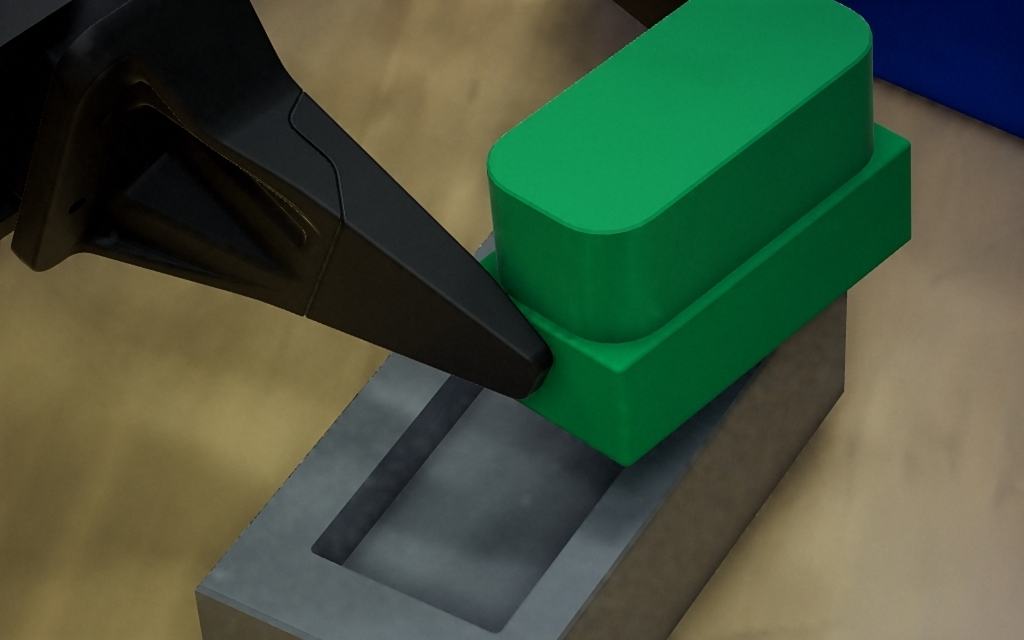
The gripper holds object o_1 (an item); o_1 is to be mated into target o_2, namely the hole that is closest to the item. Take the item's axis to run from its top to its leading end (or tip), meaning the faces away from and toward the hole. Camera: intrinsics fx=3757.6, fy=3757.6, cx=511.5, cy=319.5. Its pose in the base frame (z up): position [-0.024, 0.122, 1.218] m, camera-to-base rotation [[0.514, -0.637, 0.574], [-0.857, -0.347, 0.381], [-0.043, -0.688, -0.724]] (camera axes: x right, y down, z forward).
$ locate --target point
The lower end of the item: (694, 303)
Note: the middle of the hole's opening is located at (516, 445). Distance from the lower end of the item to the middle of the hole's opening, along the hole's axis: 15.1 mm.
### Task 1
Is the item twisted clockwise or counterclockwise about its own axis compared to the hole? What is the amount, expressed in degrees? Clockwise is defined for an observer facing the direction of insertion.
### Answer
clockwise, 12.7°
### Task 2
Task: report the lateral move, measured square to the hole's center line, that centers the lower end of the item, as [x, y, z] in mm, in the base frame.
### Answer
[-25.3, 16.0, 0.0]
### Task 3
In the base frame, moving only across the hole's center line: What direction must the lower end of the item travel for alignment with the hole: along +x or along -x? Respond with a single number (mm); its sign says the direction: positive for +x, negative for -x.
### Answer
-25.3
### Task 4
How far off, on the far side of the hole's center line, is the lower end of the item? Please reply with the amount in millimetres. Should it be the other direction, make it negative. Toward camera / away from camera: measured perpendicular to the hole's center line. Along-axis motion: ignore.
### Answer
+13.1
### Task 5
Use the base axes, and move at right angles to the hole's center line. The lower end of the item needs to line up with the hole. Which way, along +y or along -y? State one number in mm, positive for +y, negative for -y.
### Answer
+16.0
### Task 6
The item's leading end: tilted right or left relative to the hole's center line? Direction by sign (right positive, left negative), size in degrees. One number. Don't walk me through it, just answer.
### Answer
+1.9
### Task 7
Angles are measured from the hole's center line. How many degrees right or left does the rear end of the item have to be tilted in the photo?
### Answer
1.9° right.
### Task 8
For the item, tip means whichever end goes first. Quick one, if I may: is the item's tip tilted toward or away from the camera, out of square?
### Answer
Toward
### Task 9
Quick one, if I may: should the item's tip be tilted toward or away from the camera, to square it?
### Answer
Away
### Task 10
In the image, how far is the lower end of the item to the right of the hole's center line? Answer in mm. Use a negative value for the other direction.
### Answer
+26.9
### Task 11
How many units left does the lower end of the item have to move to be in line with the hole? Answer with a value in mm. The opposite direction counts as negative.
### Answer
+26.9
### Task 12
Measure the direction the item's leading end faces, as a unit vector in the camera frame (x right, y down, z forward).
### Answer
[0.08, 0.73, 0.68]
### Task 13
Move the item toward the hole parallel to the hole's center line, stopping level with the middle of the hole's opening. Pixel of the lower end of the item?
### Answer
(695, 373)
